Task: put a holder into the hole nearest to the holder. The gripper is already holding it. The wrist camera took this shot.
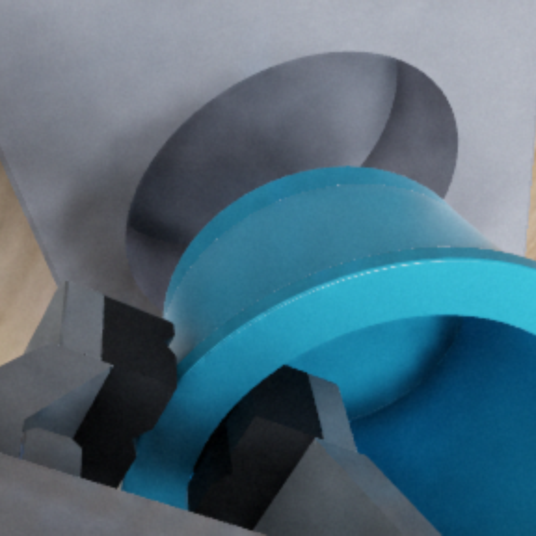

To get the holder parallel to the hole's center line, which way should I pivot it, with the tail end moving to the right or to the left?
Right
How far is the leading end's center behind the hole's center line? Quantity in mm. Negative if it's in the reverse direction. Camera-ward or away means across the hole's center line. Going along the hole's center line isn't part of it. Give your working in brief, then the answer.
Leading end at (324, 307), hole at (300, 204)
Gap along the axis ≈ 21.8 mm
Pushed straight in, it lands at (275, 223)
Its miss has a component of 3.4 px away from the viewer
Scale that way ≈ 3.64 px/mm
Offset = 3.4 / 3.64 = 0.9 mm
Final answer: 0.9
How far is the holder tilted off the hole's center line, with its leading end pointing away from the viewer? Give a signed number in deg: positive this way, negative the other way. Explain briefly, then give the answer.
If it were straight, the holder would be seen about 54° from end-on
It's seen about 39° from end-on
Its tail end leans 54 - 39 = 15° toward the viewer, so its leading end points away from the viewer
Final answer: 15
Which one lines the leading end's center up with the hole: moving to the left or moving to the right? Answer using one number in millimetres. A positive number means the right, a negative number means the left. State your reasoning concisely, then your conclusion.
Leading end at (324, 307), hole at (300, 204)
Gap along the axis ≈ 21.8 mm
Pushed straight in, it lands at (275, 223)
Its miss has a component of 31.1 px to the left
Scale that way ≈ 5.51 px/mm
Offset = 31.1 / 5.51 = 5.6 mm
Final answer: 5.6
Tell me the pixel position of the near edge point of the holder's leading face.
(255, 187)
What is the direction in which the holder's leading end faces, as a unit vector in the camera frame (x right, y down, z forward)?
[-0.26, -0.55, 0.79]
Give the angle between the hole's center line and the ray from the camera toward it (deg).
49 degrees
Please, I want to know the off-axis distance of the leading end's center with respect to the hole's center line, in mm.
5.7 mm
